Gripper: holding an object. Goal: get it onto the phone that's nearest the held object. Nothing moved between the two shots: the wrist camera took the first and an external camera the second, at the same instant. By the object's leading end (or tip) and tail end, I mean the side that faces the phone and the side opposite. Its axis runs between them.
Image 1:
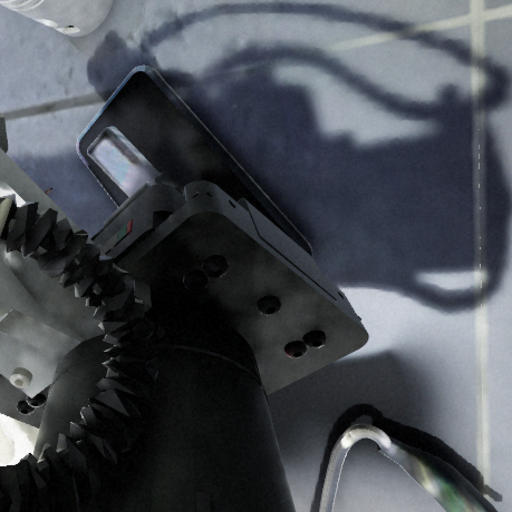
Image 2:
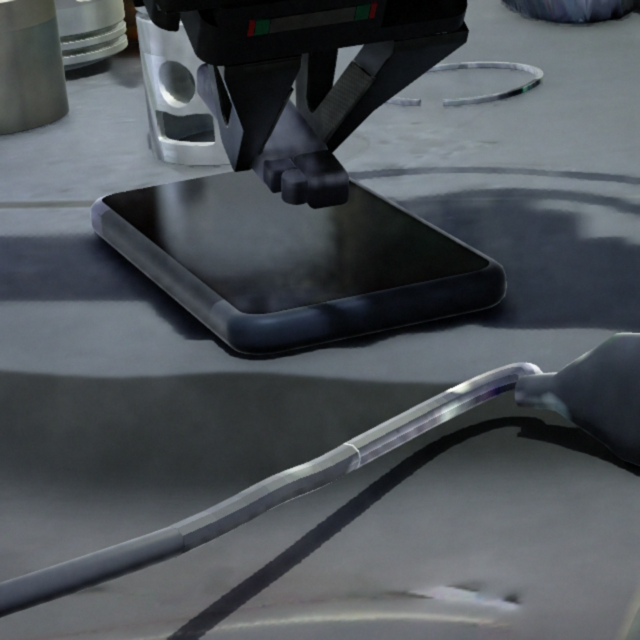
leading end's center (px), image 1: (153, 188)
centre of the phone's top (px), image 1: (175, 194)
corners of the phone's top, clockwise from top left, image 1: (140, 58), (318, 260), (210, 331), (70, 145)
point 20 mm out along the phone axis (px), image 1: (160, 198)
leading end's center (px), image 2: (269, 148)
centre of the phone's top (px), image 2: (281, 228)
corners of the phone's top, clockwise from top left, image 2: (84, 196), (314, 153), (513, 266), (240, 322)
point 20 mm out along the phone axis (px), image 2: (274, 160)
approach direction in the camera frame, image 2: [0.10, 0.95, 0.31]
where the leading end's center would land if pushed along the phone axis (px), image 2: (277, 223)
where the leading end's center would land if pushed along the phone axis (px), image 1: (169, 185)
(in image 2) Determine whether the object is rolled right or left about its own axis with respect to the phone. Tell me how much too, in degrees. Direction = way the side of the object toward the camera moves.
left, 1°
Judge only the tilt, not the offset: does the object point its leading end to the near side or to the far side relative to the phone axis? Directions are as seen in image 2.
far side
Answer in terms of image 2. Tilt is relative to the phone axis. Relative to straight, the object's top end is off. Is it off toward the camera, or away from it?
toward
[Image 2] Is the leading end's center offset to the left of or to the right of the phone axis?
left
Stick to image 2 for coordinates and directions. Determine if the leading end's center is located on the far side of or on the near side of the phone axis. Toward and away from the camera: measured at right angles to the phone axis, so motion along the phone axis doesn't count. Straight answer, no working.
far side
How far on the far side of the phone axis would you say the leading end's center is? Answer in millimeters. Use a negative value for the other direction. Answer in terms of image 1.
2.1
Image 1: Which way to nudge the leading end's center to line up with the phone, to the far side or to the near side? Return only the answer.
near side
